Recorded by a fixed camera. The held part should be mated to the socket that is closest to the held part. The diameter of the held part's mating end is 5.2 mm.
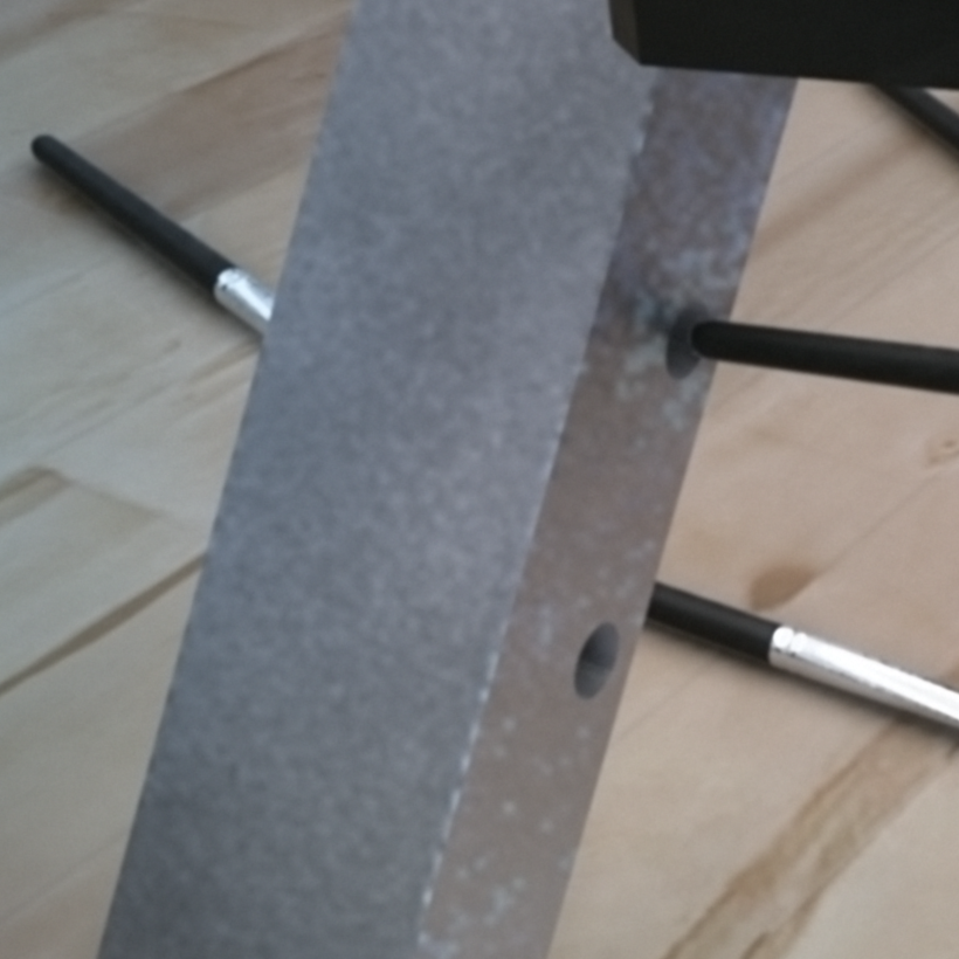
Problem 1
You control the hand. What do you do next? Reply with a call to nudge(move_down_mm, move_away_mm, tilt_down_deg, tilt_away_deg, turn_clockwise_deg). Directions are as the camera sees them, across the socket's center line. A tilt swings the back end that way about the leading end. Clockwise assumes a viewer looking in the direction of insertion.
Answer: nudge(0.5, 0.3, 10, 0, 0)
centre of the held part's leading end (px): [692, 337]
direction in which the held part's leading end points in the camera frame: [-0.89, -0.13, 0.43]
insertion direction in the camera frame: [-0.85, -0.30, 0.44]
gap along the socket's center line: 1 mm
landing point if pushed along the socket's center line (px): [688, 336]
